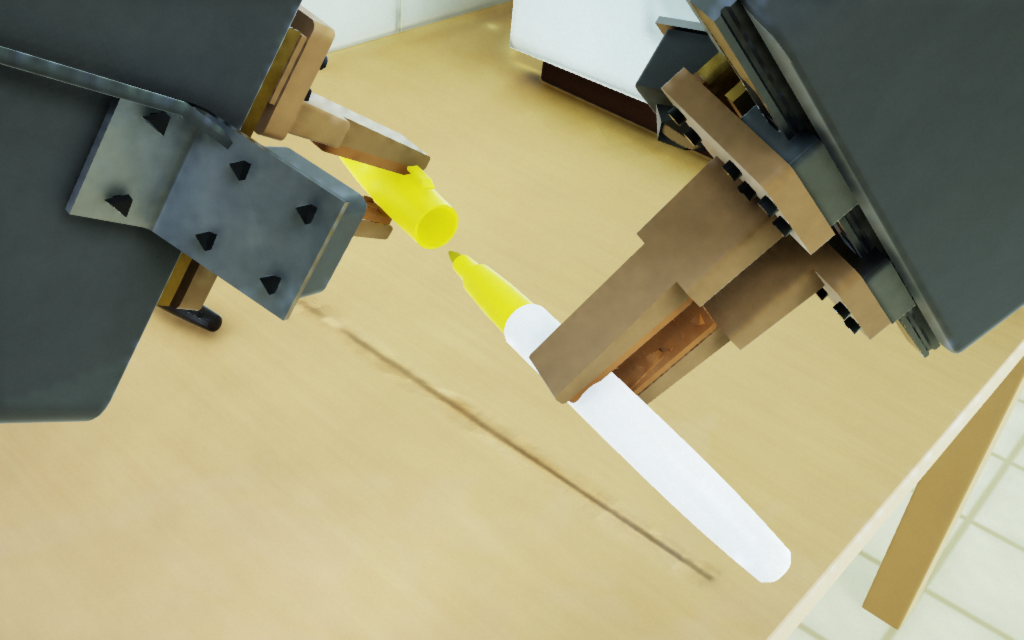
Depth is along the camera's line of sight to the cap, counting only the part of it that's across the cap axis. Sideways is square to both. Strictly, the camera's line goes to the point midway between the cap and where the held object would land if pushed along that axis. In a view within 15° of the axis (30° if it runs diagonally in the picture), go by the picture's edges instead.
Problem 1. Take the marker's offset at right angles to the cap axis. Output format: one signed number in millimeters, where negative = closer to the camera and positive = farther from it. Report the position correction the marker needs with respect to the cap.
-6
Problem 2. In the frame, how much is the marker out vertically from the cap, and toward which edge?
2 mm, toward the bottom edge
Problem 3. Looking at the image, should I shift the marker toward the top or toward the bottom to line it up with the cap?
Shift it toward the top of the image.
